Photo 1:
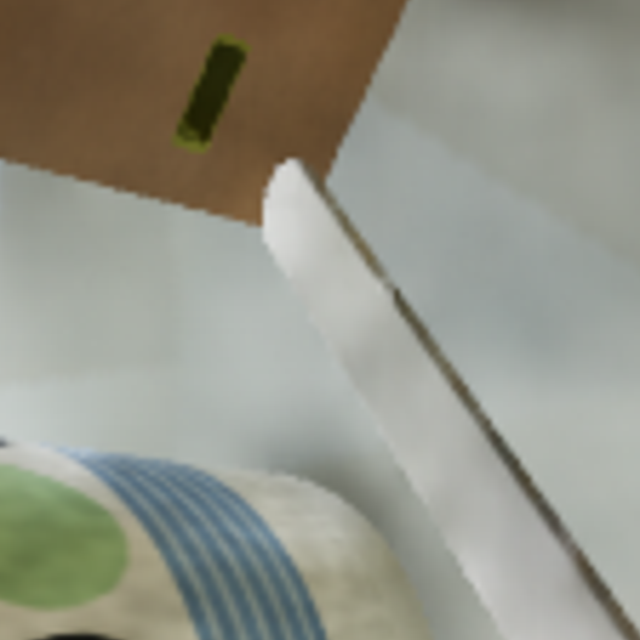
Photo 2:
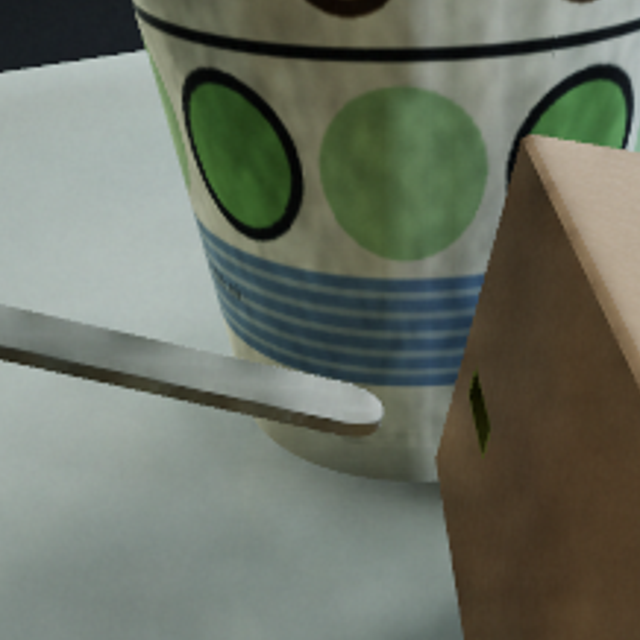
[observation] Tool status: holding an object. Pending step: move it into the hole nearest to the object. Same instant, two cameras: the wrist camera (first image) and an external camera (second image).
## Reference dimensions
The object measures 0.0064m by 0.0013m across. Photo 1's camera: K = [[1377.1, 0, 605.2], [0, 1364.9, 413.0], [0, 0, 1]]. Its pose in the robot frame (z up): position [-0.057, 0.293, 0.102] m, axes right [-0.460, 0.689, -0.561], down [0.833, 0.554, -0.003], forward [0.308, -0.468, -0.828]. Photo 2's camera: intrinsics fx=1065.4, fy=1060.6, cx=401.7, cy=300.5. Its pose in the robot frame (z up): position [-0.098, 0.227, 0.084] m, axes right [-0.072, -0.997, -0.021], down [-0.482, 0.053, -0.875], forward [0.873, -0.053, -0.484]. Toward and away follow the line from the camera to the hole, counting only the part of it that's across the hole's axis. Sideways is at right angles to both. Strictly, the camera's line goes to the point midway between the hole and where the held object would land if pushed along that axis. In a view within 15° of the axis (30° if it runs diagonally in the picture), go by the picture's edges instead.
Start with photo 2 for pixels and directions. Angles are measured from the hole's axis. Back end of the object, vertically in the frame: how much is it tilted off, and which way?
6°, up

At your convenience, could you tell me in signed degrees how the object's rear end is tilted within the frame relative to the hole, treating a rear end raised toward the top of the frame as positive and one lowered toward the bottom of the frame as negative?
+6°

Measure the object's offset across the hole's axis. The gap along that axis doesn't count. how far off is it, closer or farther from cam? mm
farther, 4.7 mm

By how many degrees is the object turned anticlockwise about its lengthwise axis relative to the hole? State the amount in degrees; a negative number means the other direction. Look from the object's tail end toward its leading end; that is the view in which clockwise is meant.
5

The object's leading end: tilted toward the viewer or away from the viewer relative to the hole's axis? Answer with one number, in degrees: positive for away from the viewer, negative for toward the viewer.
-1
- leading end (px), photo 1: (276, 186)
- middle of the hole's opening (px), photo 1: (211, 94)
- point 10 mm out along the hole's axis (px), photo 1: (267, 154)
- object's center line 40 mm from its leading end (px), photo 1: (524, 566)
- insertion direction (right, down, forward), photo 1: [-0.55, -0.54, 0.64]
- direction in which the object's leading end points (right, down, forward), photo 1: [-0.47, -0.59, 0.66]
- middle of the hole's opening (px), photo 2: (479, 410)
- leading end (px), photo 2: (382, 417)
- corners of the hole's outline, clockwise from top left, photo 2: (476, 370), (490, 428), (482, 454), (469, 395)
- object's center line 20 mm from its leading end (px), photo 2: (121, 358)
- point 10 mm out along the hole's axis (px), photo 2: (344, 393)
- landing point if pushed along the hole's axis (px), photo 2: (462, 427)
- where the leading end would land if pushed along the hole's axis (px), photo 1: (241, 148)
